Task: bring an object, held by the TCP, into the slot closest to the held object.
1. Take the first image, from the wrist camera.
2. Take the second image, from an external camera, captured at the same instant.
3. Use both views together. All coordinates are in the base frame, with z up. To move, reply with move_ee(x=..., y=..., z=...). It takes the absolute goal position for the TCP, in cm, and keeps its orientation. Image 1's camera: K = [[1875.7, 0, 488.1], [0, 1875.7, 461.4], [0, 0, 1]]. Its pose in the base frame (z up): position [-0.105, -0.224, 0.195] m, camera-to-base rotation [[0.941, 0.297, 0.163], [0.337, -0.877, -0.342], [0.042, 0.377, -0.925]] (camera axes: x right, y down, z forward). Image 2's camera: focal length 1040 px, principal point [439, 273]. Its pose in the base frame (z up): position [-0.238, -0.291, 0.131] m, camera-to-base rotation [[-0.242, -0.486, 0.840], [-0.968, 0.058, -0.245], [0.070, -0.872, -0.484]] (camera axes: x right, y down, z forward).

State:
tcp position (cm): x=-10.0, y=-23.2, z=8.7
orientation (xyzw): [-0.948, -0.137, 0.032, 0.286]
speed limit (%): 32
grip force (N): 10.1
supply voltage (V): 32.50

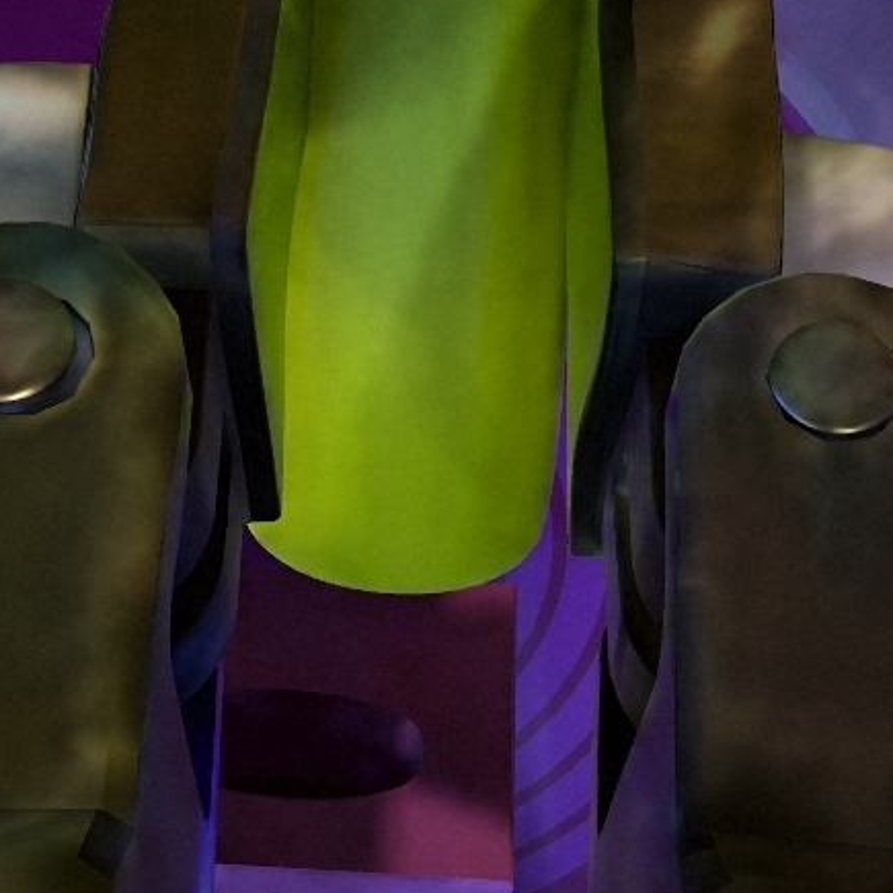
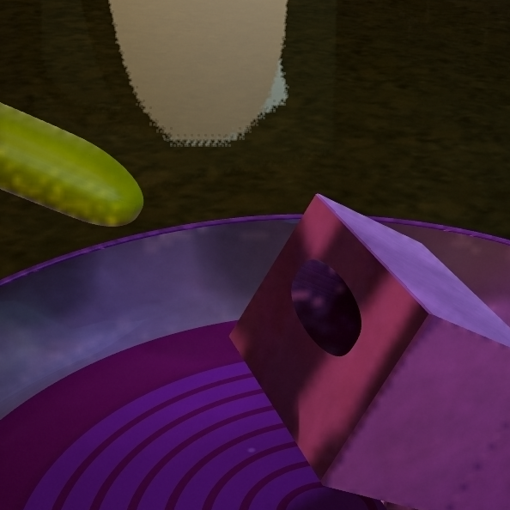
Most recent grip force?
10.1 N
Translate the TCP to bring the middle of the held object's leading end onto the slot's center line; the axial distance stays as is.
move_ee(x=-10.7, y=-23.3, z=8.5)
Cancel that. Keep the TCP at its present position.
move_ee(x=-10.0, y=-23.2, z=8.7)
